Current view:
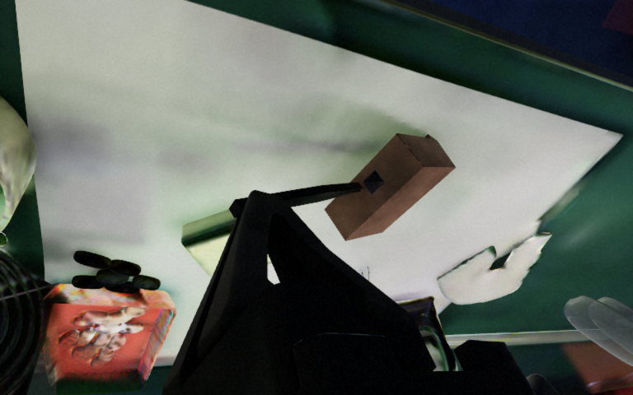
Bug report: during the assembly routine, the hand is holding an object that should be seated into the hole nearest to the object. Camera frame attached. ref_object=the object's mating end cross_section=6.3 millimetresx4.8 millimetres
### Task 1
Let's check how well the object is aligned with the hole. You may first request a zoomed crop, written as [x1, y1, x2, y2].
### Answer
[310, 140, 410, 240]
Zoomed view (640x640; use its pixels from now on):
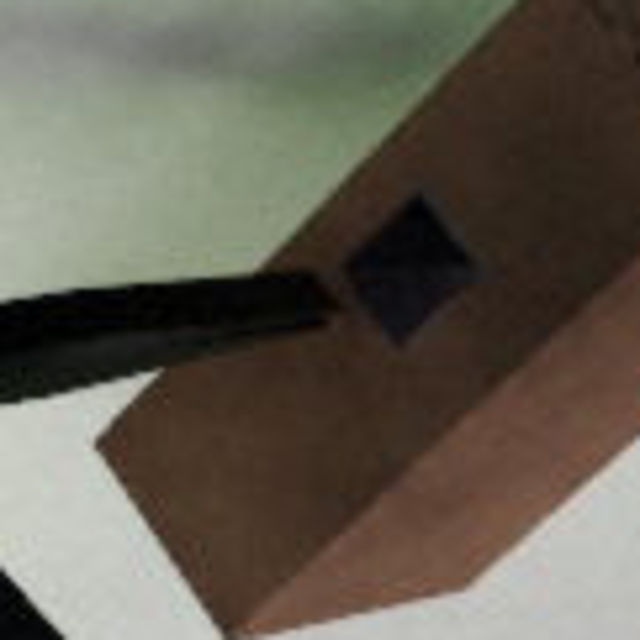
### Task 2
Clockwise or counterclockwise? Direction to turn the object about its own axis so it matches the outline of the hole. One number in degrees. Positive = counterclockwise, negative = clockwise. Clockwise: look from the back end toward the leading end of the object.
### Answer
-1
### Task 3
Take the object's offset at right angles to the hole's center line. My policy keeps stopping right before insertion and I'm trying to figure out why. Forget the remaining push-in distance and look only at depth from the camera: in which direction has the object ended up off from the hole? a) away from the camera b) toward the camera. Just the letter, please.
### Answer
a
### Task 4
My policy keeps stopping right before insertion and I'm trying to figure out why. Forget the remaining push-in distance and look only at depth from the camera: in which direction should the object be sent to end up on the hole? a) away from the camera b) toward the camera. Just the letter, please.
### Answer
b
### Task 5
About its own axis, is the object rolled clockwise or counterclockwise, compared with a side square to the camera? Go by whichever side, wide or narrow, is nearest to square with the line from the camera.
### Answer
Counterclockwise
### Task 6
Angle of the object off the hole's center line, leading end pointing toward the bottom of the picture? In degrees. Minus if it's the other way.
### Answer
-4
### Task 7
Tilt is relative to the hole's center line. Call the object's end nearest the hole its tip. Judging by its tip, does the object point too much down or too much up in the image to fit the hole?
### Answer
up
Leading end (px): (317, 298)
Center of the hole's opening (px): (408, 270)
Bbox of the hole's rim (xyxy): [341, 192, 478, 347]
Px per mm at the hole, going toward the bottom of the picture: 11.3
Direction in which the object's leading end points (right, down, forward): [0.62, -0.12, 0.78]
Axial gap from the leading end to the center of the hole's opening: 1.7 mm
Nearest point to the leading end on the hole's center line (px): (398, 270)
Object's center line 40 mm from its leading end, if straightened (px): (33, 314)
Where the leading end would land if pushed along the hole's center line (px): (328, 298)
